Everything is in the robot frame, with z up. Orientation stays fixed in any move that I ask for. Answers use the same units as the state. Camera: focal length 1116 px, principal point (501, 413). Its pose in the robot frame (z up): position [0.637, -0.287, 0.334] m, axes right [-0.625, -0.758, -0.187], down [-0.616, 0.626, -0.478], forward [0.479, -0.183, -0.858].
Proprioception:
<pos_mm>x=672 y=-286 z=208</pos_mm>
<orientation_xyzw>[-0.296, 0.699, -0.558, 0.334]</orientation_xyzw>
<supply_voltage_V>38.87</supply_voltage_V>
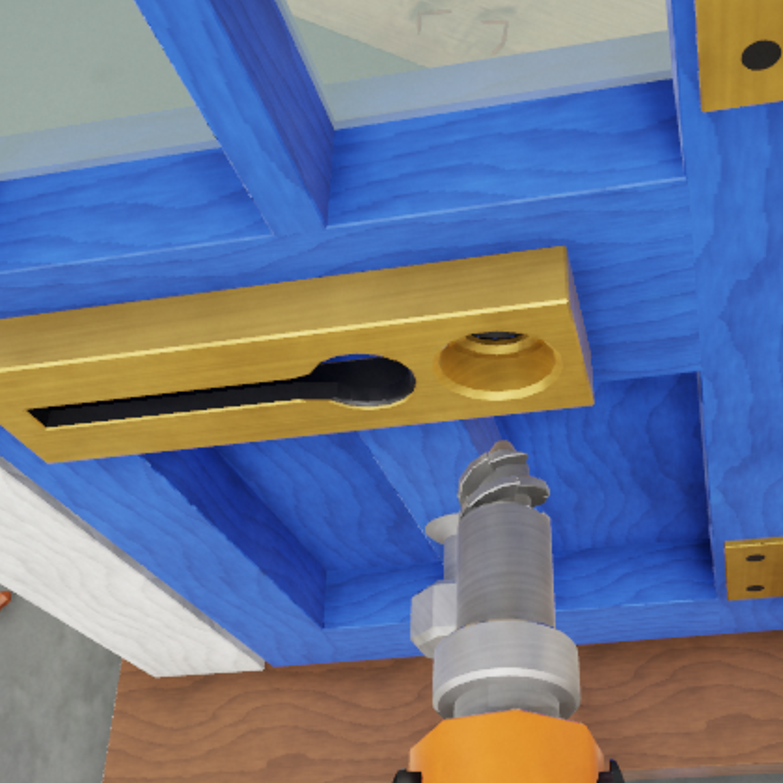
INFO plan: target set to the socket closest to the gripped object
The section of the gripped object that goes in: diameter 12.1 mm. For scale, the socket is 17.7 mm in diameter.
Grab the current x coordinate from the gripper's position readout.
672 mm
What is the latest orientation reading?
[-0.296, 0.699, -0.558, 0.334]
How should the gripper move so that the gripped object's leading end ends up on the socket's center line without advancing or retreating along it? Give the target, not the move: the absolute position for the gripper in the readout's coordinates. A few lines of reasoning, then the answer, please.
Now at x=672 y=-286 z=208
Move by x=1 y=2 z=-9
x: 672 + 1 = 673
y: -286 + 2 = -284
z: 208 - 9 = 199
So: x=673 y=-284 z=199
